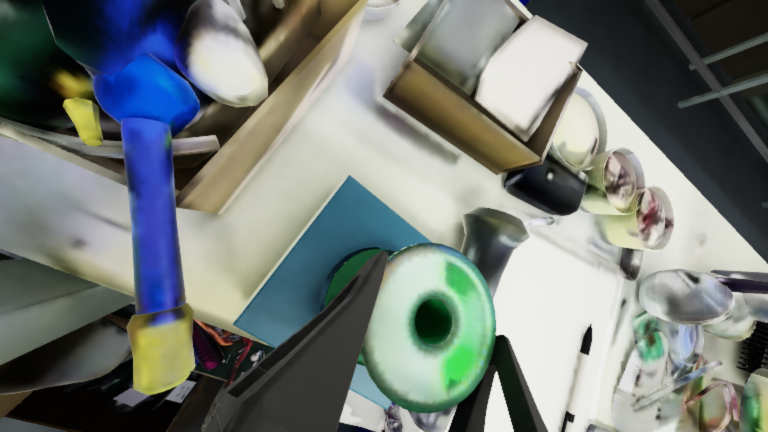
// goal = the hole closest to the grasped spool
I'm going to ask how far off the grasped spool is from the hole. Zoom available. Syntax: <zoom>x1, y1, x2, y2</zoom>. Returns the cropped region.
<zoom>260, 200, 490, 430</zoom>
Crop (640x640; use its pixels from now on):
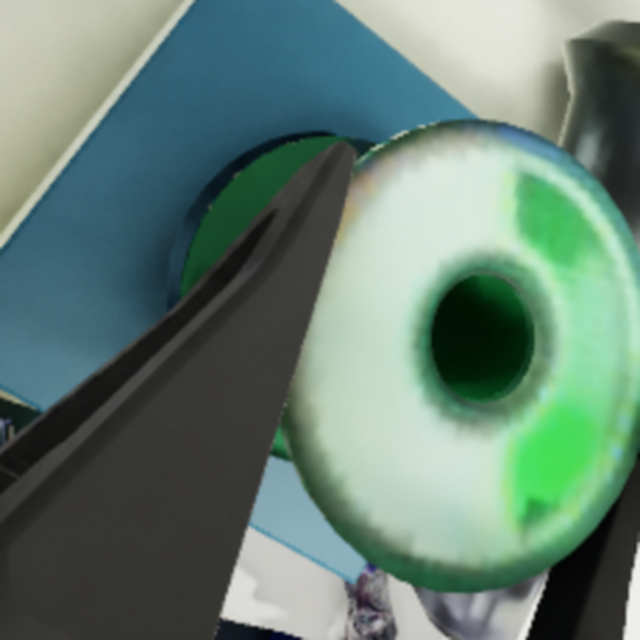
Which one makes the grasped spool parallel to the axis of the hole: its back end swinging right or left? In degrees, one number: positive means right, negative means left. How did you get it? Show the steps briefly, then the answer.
Leading end at (333,290)
50 mm back along its center line: (425,318)
If it were straight, that would be at (415,366)
The difference has a component of 11.9 px right
At about 4.66 px/mm, that's 11.9 / 4.66 = 2.6 mm
Its back end leans asin(2.6 / 50) = 3° that way, so its leading end points left
So: -3
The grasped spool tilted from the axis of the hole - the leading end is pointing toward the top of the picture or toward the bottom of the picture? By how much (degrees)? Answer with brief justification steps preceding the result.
Leading end at (333,290)
50 mm back along its center line: (425,318)
If it were straight, that would be at (415,366)
The difference has a component of 44.4 px toward the top of the picture
At about 5.15 px/mm, that's 44.4 / 5.15 = 8.6 mm
Its back end leans asin(8.6 / 50) = 10° that way, so its leading end points toward the bottom of the picture
So: 10 degrees down
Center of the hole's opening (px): (313,274)
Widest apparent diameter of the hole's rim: 298 px
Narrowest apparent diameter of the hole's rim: 265 px
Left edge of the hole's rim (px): (166,289)
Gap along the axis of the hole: 16.0 mm
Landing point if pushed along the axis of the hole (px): (315,274)
